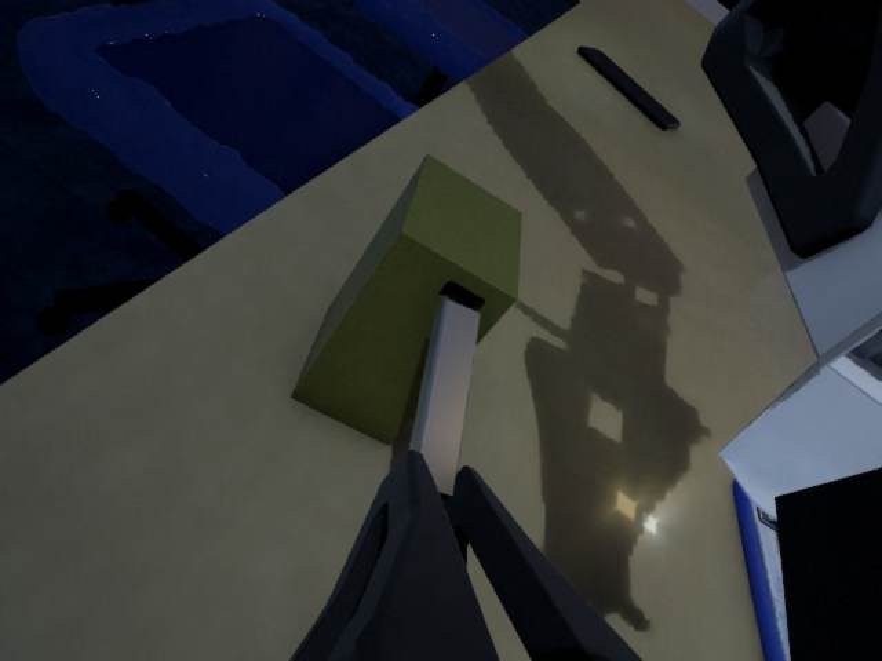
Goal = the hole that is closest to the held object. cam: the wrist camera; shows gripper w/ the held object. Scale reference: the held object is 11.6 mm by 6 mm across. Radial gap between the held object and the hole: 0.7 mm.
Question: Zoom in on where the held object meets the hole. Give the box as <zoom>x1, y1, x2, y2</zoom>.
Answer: <zoom>340, 260, 550, 470</zoom>
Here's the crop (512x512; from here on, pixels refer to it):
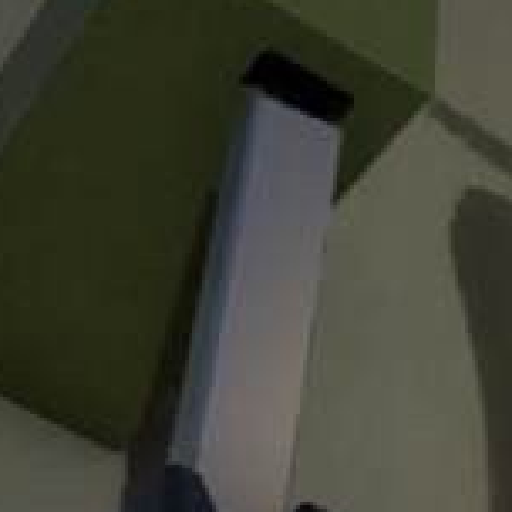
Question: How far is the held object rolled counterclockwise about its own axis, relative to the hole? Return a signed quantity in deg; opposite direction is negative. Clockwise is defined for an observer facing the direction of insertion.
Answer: 1
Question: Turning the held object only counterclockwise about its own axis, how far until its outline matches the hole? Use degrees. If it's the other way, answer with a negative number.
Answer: -1
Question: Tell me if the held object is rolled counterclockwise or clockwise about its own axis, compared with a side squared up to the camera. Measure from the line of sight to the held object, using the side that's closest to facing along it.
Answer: Clockwise
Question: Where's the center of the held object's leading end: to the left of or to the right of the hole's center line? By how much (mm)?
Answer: 0.1 mm left
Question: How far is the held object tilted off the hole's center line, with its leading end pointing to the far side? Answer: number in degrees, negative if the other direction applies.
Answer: -20
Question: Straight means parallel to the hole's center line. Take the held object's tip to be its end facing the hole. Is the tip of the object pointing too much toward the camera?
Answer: Yes
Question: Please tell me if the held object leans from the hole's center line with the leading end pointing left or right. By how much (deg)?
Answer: 0°
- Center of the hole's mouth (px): [295, 93]
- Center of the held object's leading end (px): [289, 123]
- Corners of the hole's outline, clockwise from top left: [265, 46], [358, 99], [324, 139], [233, 87]
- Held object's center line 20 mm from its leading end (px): [264, 275]
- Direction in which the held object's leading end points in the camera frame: [0.15, -0.84, 0.52]
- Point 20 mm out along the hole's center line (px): [278, 199]
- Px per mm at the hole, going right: 8.4
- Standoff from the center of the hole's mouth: 6.5 mm
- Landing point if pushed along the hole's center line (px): [295, 91]
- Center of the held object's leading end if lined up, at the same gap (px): [290, 125]
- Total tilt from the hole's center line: 20°
